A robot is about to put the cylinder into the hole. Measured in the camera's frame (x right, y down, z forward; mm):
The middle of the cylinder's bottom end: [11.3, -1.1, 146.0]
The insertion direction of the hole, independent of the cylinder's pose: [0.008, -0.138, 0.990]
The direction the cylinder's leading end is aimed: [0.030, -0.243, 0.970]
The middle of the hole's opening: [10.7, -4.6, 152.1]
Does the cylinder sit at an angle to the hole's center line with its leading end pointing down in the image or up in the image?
Up
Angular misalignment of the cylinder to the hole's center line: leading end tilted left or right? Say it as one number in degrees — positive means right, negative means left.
1
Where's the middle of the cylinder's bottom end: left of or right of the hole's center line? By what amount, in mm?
1 mm right
